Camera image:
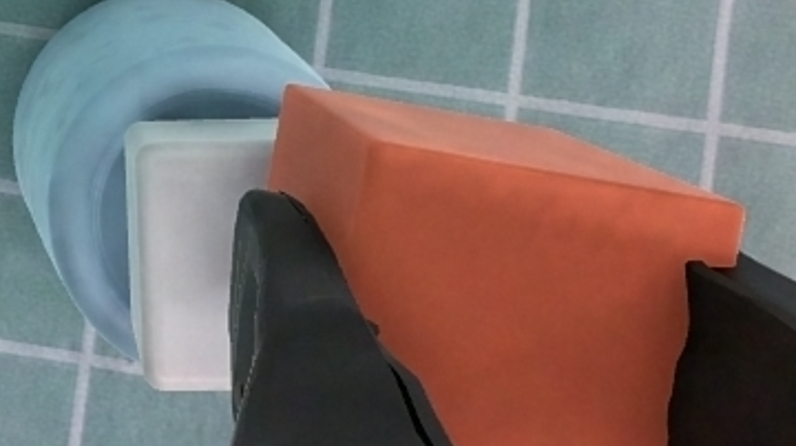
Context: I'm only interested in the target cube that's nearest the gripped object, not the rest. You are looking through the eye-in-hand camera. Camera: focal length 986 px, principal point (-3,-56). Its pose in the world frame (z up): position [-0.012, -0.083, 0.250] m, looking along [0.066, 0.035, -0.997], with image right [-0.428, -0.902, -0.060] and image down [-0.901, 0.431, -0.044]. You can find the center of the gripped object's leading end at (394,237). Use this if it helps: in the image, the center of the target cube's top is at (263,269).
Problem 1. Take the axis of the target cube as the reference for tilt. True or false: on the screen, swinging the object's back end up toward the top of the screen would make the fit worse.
False
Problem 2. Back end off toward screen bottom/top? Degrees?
Toward screen bottom, 4°
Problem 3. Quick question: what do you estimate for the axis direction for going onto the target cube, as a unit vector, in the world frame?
[0.00, 0.00, -1.00]
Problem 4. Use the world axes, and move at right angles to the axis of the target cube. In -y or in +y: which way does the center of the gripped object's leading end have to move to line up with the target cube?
+y
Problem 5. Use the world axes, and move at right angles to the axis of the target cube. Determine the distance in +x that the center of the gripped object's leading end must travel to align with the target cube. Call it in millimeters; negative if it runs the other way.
1
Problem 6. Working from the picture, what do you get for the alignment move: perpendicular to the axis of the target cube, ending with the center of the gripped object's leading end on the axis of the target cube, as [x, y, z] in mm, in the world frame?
[0.9, 16.6, 0.0]
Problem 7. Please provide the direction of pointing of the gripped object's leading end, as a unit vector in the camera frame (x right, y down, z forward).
[0.05, -0.02, 1.00]
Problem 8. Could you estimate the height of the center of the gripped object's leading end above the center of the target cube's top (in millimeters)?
7 mm
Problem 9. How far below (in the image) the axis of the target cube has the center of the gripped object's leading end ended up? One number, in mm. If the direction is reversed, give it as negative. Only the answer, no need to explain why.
-6
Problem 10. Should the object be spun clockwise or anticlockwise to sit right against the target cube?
anticlockwise
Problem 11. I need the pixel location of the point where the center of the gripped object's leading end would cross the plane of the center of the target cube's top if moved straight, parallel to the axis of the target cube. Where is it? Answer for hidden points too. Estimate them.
(377,224)
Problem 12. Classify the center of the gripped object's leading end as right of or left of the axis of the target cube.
right
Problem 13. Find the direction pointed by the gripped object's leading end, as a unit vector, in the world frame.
[0.07, -0.02, -1.00]
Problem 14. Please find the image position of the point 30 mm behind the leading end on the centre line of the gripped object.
(501,333)
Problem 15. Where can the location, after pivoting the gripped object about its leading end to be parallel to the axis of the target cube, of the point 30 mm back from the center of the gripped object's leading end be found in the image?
(497,313)
